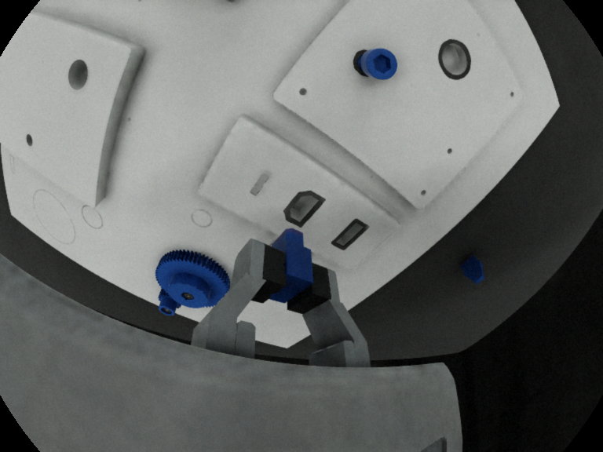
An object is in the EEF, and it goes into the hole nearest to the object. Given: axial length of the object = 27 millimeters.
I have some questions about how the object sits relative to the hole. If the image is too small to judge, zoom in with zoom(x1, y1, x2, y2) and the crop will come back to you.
zoom(190, 140, 360, 310)
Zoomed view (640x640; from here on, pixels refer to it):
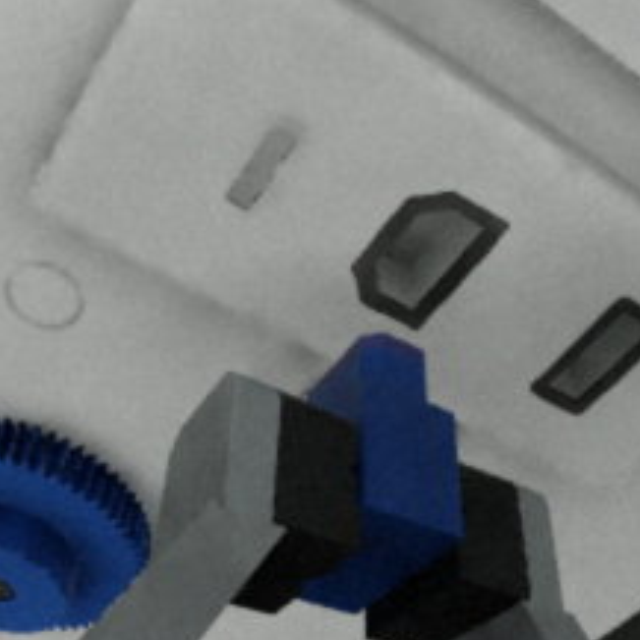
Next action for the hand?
Swing the object's tail end 7° nearer to the camera, pivoting on its leading end. Shift the object 9.3 mm to the right and 1.0 mm further from the camera. Then guide it straight in.
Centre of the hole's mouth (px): (422, 257)
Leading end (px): (359, 377)
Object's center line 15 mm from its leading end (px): (359, 476)
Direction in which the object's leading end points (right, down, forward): [-0.04, -0.71, 0.70]
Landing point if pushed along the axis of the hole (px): (359, 254)
